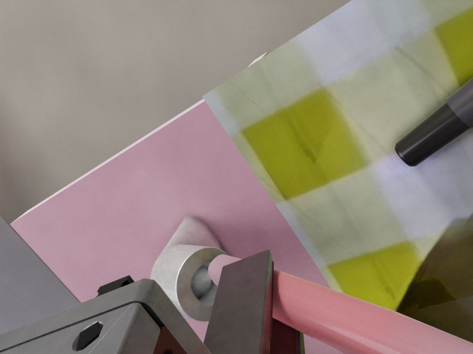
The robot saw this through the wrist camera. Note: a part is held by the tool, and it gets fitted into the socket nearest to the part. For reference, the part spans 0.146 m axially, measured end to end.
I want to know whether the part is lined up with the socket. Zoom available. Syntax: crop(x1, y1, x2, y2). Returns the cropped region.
crop(150, 144, 360, 354)
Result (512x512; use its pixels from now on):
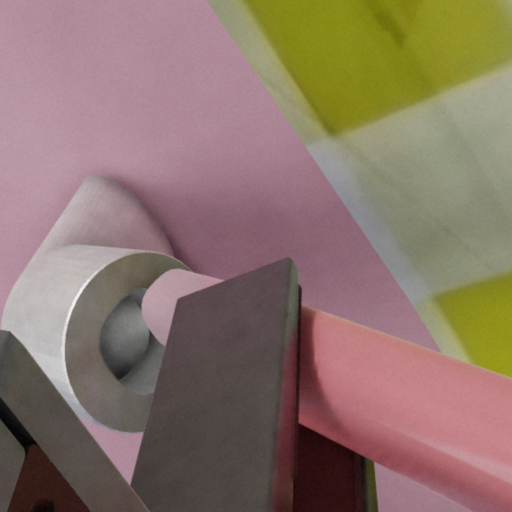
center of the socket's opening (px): [143, 341]
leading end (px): [171, 307]
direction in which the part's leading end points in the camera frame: [-0.55, -0.03, 0.84]
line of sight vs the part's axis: 34°
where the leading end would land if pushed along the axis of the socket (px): [125, 299]

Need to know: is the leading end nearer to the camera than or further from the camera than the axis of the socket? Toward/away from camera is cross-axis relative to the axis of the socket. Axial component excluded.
nearer

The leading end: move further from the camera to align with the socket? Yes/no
yes

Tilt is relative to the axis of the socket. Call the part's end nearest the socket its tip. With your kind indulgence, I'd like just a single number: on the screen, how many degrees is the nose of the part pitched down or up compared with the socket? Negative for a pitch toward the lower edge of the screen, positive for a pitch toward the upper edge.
+7°

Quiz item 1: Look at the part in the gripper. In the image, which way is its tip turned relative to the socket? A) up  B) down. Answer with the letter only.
A
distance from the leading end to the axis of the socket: 11 mm
